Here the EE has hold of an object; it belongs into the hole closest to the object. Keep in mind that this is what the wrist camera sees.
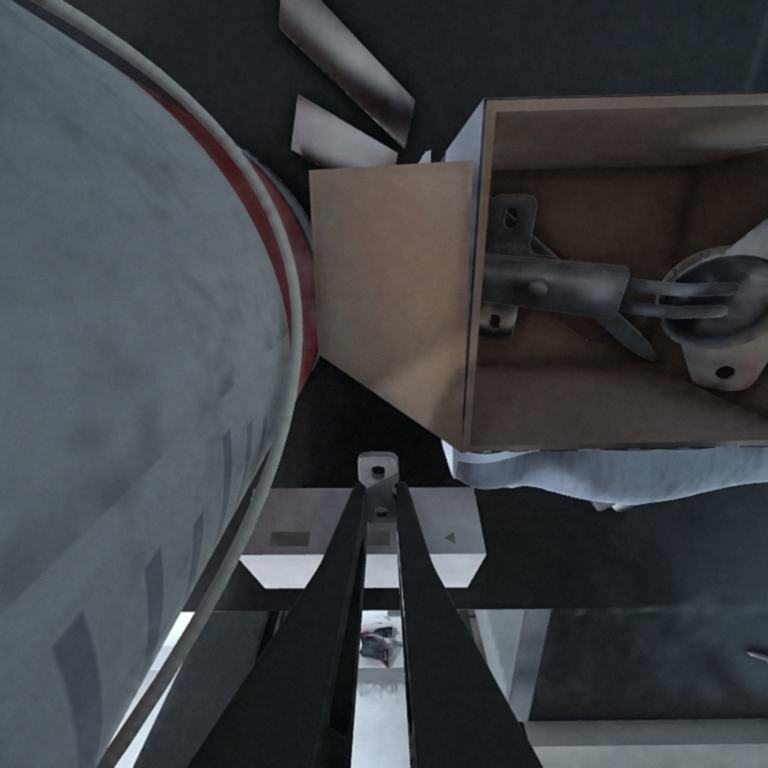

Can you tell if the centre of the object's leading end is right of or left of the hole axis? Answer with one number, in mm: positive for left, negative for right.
-4.7
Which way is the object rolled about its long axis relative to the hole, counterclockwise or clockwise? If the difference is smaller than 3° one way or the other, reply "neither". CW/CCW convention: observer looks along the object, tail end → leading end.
neither
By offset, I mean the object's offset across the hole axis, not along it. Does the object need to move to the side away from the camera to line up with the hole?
Yes
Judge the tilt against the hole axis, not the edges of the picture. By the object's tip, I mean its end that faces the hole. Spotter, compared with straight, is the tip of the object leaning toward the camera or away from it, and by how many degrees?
Toward the camera, 4°
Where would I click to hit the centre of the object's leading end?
[381, 521]
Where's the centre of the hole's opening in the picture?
[370, 538]
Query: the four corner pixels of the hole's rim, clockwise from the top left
[351, 531], [390, 531], [390, 545], [350, 545]
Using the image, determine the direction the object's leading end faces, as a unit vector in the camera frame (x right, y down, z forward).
[0.03, 0.74, 0.68]
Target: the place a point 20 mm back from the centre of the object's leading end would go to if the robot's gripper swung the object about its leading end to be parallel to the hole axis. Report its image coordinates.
[381, 494]
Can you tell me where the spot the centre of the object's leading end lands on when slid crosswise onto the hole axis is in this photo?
[368, 513]
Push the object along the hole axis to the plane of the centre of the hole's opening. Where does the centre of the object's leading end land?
[382, 545]
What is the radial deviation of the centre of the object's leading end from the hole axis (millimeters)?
5.6 mm
